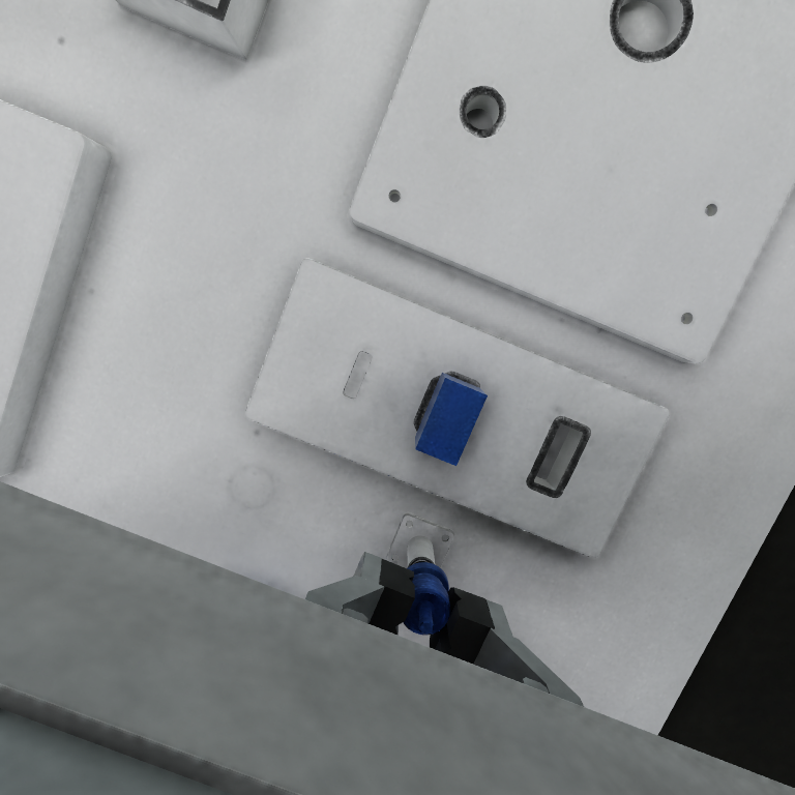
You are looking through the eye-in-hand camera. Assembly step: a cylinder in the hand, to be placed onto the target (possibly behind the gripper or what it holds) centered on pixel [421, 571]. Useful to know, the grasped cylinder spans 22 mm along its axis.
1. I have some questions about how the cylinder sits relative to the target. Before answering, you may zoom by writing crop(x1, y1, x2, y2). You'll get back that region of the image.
crop(370, 520, 480, 630)
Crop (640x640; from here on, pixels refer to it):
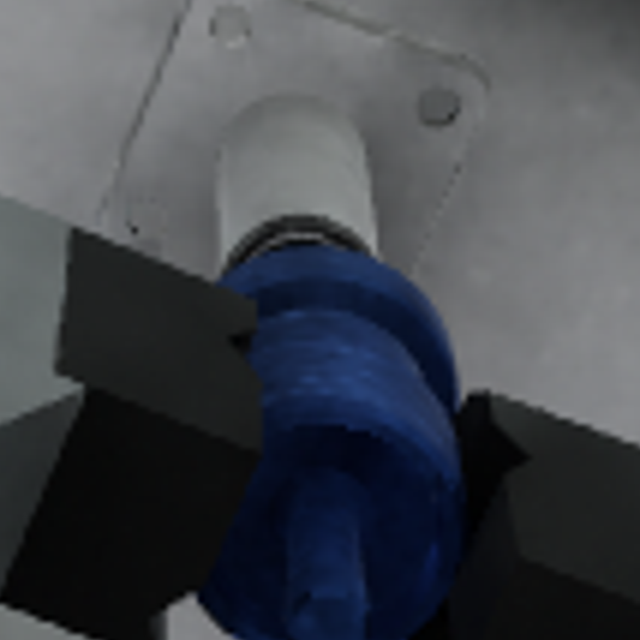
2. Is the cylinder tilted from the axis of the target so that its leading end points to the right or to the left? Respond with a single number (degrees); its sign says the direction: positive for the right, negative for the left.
-0.1
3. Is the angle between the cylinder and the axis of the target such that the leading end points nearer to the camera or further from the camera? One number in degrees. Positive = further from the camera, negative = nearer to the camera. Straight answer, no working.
0.0
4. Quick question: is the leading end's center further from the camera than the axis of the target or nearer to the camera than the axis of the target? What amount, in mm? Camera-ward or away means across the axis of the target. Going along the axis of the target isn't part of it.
3.3 mm further
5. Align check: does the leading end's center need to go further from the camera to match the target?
no
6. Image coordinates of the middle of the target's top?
(301, 297)
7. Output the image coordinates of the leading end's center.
(312, 373)
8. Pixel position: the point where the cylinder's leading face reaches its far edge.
(321, 506)
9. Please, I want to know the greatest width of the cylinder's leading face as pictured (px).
287
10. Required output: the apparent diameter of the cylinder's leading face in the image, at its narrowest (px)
262
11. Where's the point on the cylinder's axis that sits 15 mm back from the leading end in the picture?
(324, 539)
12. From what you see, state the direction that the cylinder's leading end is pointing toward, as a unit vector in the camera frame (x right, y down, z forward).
[0.01, -0.15, 0.99]
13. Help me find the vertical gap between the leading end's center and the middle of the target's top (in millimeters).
1.4
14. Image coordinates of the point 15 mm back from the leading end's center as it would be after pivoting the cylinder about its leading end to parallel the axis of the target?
(323, 539)
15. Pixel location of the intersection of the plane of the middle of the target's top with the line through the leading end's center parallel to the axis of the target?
(311, 358)
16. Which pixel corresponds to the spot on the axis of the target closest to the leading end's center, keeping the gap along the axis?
(302, 311)
